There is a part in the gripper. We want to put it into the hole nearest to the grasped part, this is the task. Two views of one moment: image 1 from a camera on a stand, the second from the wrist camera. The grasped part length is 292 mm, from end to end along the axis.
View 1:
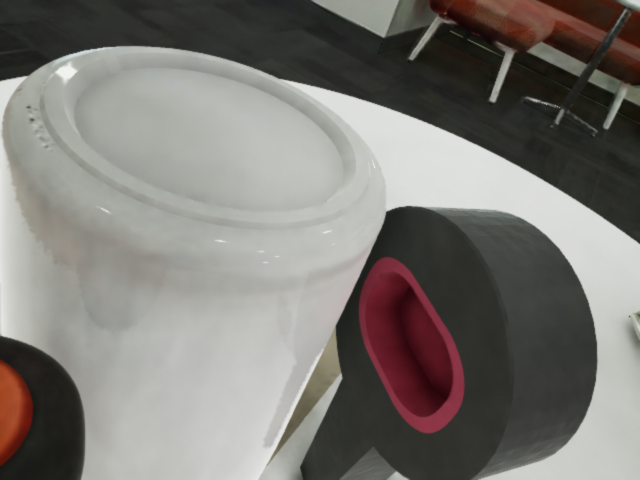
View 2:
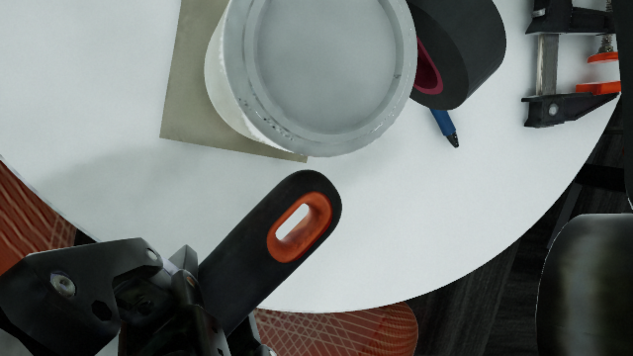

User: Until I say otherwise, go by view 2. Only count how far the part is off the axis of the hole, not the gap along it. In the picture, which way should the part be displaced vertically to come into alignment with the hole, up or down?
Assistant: Up
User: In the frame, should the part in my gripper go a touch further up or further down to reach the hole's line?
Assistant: up
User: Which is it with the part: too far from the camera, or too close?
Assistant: Too close to the camera, 1 mm.
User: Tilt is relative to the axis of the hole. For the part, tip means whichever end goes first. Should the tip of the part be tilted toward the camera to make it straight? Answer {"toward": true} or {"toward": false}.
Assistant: {"toward": true}
